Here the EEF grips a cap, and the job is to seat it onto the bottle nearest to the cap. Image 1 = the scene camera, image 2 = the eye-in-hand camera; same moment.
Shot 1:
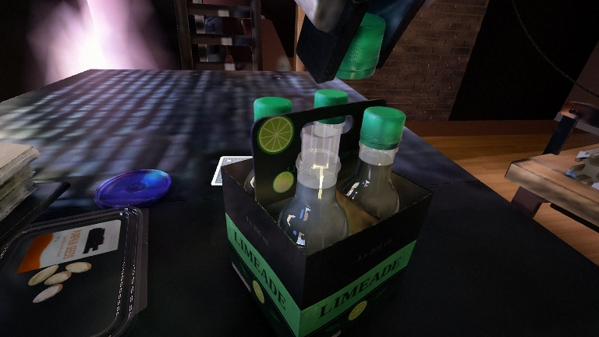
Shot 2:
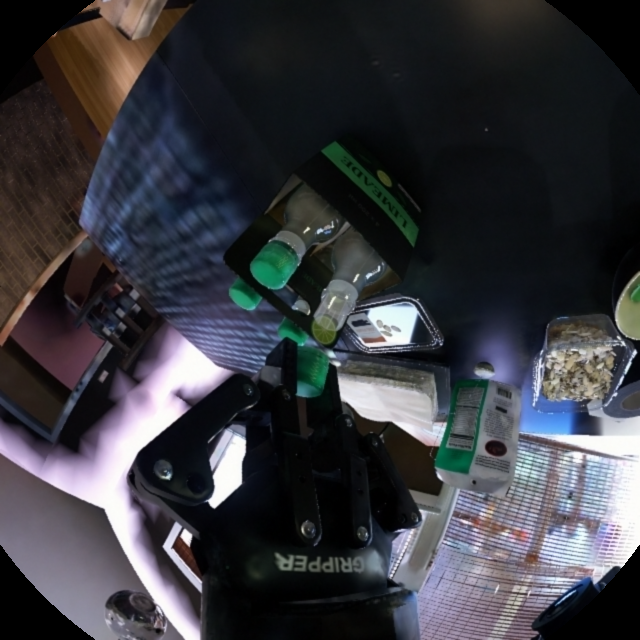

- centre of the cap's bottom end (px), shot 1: [346, 67]
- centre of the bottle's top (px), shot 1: [321, 131]
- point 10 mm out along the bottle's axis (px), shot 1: [322, 113]
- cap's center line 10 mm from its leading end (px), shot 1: [350, 45]
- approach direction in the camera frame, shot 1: [-0.04, 0.87, 0.50]
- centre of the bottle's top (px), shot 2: [327, 321]
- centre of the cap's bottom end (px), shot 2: [308, 357]
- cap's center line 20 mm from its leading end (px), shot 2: [299, 387]
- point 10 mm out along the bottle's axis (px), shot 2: [321, 333]
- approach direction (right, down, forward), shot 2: [0.41, -0.76, 0.50]
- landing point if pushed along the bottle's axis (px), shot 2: [330, 314]
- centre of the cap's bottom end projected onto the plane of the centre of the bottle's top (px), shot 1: [338, 135]

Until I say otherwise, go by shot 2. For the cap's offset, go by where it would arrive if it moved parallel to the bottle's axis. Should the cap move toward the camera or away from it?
away

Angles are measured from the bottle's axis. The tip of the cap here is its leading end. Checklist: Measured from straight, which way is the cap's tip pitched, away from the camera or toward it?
The tip is pitched 7° away from the camera.

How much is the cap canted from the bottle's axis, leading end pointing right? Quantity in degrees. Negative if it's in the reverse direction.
-11

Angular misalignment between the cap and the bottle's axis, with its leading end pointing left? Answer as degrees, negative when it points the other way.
11
